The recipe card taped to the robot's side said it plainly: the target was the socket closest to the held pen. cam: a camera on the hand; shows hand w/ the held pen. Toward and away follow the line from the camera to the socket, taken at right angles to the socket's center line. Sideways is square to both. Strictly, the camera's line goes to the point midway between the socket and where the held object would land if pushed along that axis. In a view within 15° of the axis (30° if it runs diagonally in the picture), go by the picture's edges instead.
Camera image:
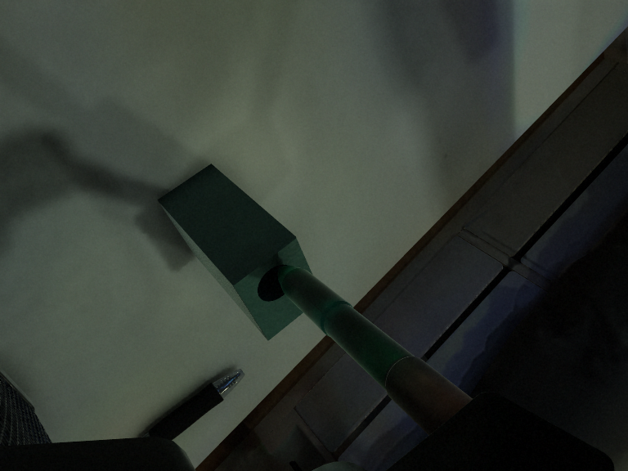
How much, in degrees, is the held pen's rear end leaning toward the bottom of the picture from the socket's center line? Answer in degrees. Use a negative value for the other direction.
-1
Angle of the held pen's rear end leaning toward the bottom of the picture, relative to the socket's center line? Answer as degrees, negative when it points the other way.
-1
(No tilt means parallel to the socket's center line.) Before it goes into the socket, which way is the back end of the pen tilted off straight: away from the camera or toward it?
The back end is tilted 22° toward the camera.
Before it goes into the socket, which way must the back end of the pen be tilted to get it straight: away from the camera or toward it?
The back end must be tilted 22° away from the camera.
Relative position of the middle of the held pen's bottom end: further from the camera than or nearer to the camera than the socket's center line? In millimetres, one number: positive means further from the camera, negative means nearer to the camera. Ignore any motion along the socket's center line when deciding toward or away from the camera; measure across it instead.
-4.2
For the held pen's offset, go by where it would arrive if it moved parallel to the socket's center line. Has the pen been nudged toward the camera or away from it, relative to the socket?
Toward it
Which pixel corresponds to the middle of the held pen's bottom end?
(282, 270)
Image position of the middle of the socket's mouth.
(276, 283)
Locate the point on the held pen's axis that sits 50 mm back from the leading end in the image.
(353, 331)
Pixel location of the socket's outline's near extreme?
(265, 273)
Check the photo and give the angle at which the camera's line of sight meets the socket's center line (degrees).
49 deg
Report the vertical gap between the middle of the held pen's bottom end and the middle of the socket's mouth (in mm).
1.5 mm
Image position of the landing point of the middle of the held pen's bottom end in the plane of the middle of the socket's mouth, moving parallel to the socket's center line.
(279, 268)
